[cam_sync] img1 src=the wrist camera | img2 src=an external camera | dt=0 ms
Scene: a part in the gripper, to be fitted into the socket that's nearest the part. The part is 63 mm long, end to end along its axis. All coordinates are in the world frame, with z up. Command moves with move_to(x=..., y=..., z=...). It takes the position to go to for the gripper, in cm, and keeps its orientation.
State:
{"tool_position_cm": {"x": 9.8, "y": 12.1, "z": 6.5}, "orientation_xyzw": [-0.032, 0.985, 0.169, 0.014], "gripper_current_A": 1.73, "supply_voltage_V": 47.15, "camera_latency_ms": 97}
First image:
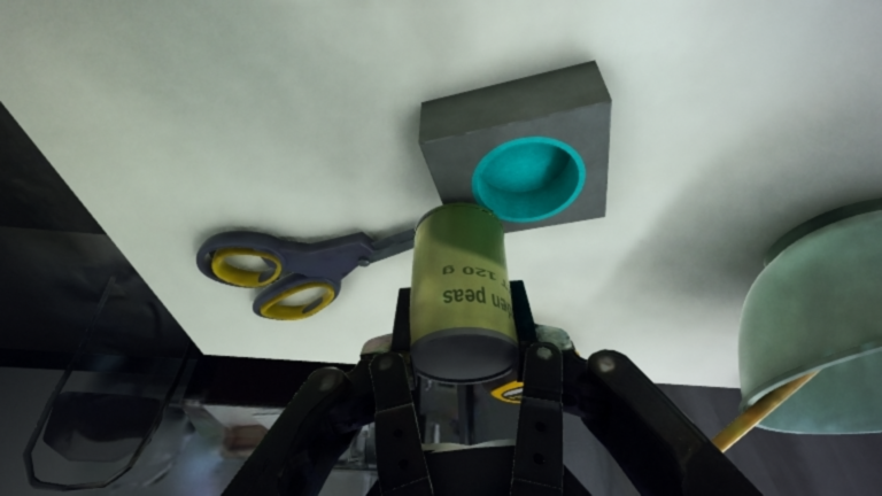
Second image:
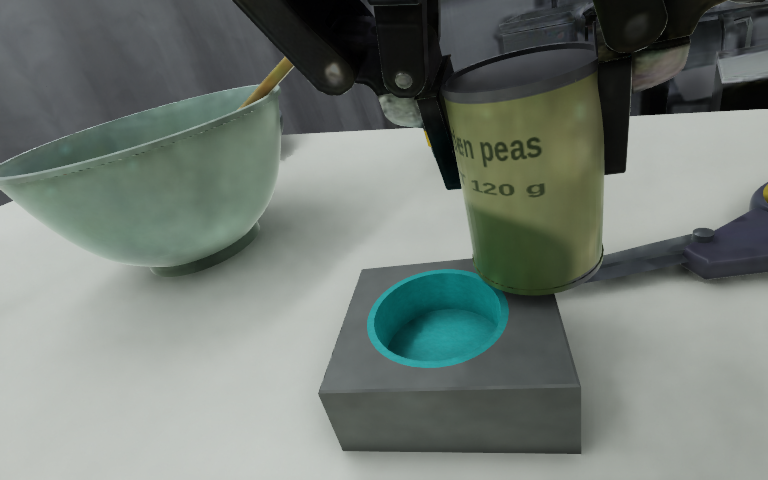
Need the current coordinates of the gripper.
{"x": 9.8, "y": 12.1, "z": 6.5}
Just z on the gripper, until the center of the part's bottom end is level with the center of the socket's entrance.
move_to(x=9.8, y=12.1, z=5.8)
